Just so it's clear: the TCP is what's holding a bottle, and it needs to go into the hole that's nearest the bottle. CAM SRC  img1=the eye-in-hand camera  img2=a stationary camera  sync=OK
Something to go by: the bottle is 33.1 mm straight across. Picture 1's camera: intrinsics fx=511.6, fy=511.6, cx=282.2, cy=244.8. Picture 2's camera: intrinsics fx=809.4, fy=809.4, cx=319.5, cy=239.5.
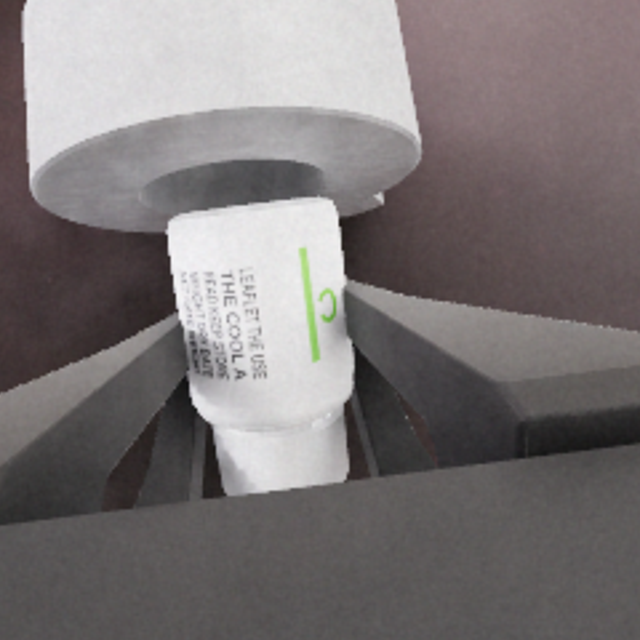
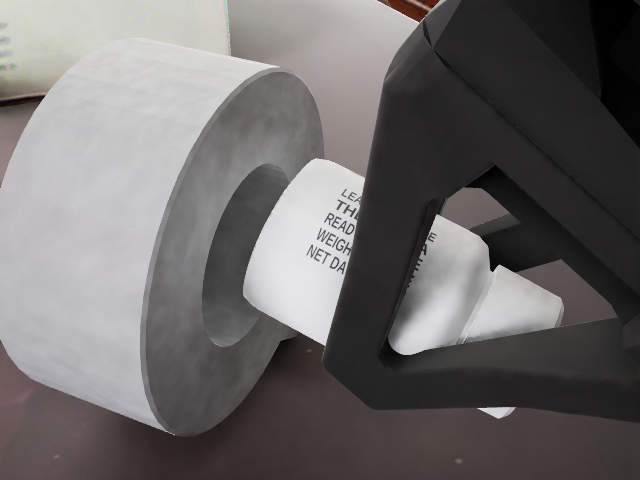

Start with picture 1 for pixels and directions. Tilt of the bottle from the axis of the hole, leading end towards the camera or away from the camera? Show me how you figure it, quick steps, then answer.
If it were straight, the bottle would be seen about 75° from end-on
It's seen about 91° from end-on
Its tail end leans 91 - 75 = 16° away from the camera, so its leading end points towards the camera
Final answer: Towards
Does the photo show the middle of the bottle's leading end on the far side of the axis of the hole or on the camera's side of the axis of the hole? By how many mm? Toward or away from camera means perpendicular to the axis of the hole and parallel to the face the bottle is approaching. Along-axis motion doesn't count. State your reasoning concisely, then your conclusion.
Picture 1: leading end at (250, 205), hole at (234, 191)
Picture 2: leading end at (279, 227), hole at (250, 255)
Let g be the gap along the axis, d the offset away from picture 1's camera, and s the offset to the right in picture 1
s ≈ 2.8 mm
In picture 1 it looks 2.9 mm out along the axis: 0.96 g + 0.28 d = 2.9
In picture 2 it looks -7.2 mm across the axis (down is positive): 0.79 d - 0.61 s = -7.2
Solving: g = 5.0 mm, d = -7.0 mm
Final answer: 7.0 mm to the camera's side
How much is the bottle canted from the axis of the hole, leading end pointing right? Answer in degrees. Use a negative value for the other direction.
-1
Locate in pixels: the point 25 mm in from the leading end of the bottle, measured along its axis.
(266, 329)
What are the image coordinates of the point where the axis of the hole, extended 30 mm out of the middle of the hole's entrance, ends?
(251, 335)
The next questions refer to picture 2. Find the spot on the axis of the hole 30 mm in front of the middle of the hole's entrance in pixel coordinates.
(387, 296)
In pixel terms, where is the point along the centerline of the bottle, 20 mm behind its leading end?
(367, 273)
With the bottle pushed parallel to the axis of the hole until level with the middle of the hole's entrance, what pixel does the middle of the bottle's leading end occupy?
(257, 220)
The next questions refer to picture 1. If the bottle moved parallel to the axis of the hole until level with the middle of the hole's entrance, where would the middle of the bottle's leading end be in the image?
(247, 180)
